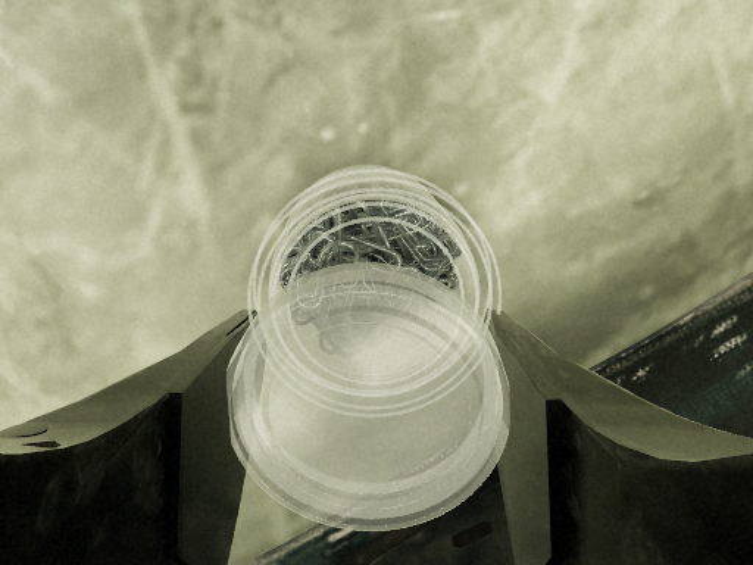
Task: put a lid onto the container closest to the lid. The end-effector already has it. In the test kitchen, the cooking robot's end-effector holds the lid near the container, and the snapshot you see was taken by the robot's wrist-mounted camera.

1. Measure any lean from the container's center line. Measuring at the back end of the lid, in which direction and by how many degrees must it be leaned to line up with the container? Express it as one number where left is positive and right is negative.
-6°
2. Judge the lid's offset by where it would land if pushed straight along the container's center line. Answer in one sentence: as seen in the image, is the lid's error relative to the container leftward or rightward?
Its error is leftward.
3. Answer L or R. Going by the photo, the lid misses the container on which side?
L
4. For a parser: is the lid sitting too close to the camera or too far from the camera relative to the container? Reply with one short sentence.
It is too far from the camera.
